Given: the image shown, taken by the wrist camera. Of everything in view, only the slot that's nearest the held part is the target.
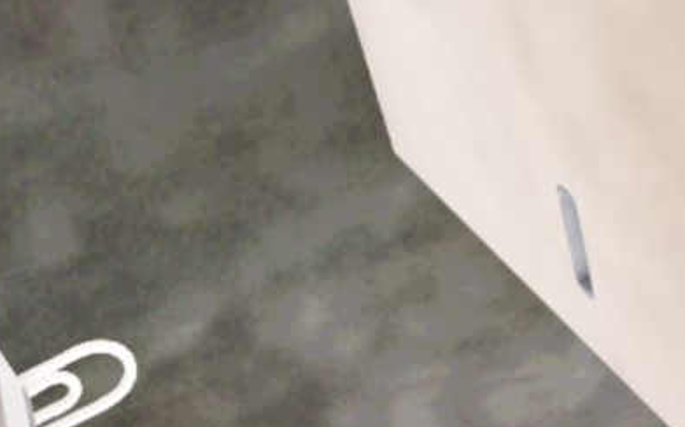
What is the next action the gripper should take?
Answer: Twist the held part 9 degrees counterclockwise, as seen from its back end. Shift the held part 8 mm toward the bottom of the picture and 1 mm to the near side. Then guide it straight in.
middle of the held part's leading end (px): (133, 356)
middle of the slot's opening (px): (576, 243)
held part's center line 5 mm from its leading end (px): (84, 382)
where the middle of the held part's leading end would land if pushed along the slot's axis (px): (531, 164)
